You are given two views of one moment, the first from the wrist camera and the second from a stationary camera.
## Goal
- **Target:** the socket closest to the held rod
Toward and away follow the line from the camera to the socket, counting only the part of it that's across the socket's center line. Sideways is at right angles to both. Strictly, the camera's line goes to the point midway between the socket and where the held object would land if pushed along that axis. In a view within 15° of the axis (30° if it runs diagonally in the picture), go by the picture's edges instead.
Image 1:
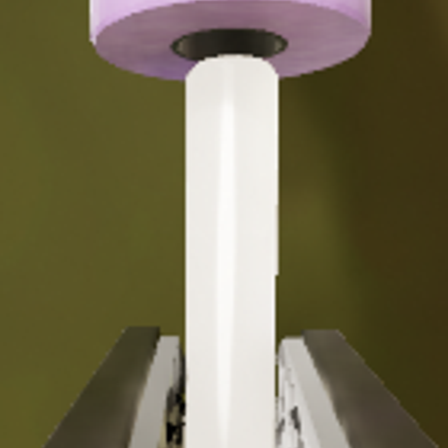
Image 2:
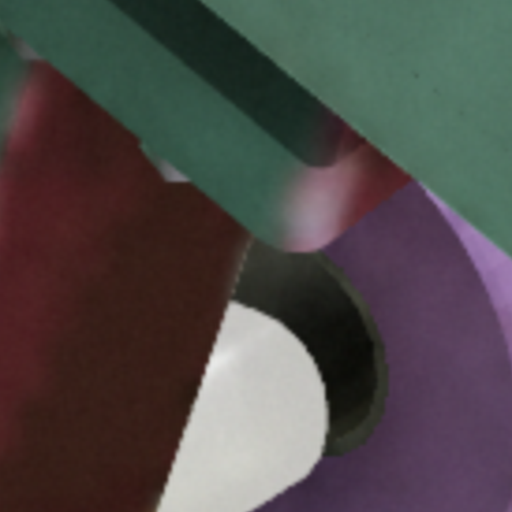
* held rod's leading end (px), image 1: (232, 66)
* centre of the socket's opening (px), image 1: (229, 46)
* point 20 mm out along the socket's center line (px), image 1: (228, 242)
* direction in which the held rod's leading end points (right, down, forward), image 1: [0.00, -1.00, -0.07]
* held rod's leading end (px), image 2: (263, 383)
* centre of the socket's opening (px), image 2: (288, 341)
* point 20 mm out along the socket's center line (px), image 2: (18, 510)
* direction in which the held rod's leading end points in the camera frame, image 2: [0.62, -0.41, 0.67]
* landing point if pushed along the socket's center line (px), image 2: (283, 370)
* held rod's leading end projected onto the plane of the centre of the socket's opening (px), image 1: (232, 51)
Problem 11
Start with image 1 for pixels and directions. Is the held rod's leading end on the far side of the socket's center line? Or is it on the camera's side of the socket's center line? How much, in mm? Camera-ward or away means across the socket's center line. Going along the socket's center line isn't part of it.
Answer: 1.7 mm to the far side
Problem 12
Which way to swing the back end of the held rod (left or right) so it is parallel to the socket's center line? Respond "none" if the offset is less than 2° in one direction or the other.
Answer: none
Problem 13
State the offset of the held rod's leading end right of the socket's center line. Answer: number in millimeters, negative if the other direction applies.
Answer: 0.3
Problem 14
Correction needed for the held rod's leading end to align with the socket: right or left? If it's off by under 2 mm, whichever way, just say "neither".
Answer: neither
